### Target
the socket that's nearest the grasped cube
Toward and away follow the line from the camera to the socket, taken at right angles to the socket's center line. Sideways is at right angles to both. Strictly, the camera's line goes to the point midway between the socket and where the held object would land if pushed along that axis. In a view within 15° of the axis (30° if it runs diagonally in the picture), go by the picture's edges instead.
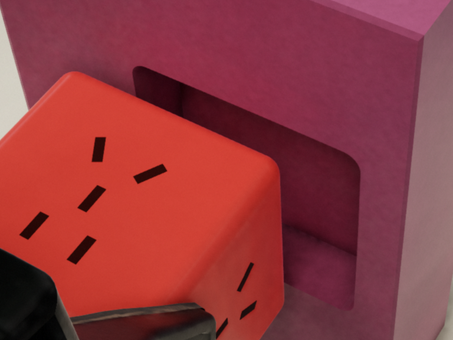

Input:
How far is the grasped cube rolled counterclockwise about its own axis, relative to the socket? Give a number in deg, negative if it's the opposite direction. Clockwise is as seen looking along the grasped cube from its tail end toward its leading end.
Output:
-1
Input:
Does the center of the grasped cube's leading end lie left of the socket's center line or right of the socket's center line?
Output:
left
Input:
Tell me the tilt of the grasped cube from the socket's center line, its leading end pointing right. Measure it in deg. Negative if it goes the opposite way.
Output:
-1
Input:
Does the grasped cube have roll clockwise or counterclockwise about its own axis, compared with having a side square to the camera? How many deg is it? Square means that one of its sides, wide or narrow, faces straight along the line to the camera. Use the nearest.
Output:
counterclockwise, 28 degrees
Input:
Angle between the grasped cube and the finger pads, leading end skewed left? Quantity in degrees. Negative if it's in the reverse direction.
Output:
-2
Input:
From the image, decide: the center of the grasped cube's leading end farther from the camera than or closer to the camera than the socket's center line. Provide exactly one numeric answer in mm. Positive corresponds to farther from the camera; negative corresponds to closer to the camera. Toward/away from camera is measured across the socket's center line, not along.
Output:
9
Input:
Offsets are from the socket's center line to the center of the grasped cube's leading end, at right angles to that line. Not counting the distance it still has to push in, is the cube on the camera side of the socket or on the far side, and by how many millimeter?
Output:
On the far side, 9 mm.
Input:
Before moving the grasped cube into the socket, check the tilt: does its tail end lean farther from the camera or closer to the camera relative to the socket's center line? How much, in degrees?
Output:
farther, 1 degree
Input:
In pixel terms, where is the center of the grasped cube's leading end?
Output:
[185, 186]
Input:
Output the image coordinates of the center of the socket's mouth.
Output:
[247, 194]
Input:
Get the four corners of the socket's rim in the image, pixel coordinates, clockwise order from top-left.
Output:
[130, 60], [361, 159], [353, 315], [157, 221]
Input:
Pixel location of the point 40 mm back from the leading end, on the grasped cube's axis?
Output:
[89, 302]
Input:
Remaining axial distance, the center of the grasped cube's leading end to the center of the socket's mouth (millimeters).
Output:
4 mm
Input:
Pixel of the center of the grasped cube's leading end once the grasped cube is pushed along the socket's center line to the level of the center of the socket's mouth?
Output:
[194, 175]
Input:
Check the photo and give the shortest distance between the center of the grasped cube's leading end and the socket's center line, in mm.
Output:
16 mm
